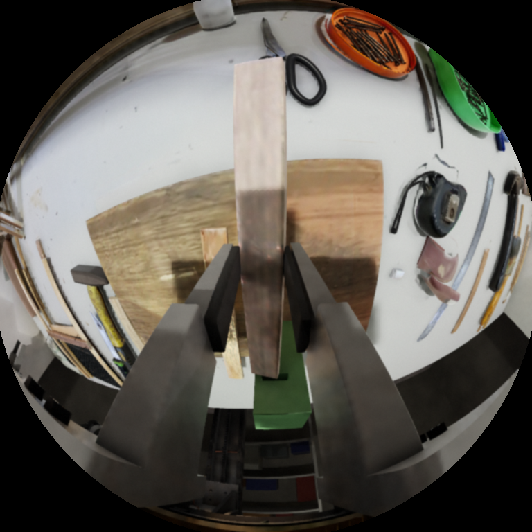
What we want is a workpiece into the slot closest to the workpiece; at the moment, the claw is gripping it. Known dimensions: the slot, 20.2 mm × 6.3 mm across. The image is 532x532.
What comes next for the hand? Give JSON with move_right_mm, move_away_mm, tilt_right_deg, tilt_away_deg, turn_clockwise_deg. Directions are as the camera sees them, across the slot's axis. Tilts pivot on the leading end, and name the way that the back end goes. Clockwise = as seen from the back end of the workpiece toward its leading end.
{"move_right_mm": 7.4, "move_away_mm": -0.6, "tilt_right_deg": 1, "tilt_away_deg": 1, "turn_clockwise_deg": -15}
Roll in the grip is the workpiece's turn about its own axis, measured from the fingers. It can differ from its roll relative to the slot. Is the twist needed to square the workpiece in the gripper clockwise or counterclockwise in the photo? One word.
counterclockwise
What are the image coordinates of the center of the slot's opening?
[275, 377]
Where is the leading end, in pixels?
[265, 373]
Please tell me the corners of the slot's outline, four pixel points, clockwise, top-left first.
[261, 373], [288, 373], [289, 380], [261, 380]
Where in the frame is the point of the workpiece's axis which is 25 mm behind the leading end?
[264, 353]
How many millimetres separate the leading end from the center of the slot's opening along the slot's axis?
4.2 mm
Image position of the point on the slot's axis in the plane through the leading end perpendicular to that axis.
[275, 374]
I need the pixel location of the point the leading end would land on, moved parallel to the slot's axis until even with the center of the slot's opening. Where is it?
[265, 376]
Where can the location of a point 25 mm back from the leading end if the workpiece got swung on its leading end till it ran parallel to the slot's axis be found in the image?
[265, 353]
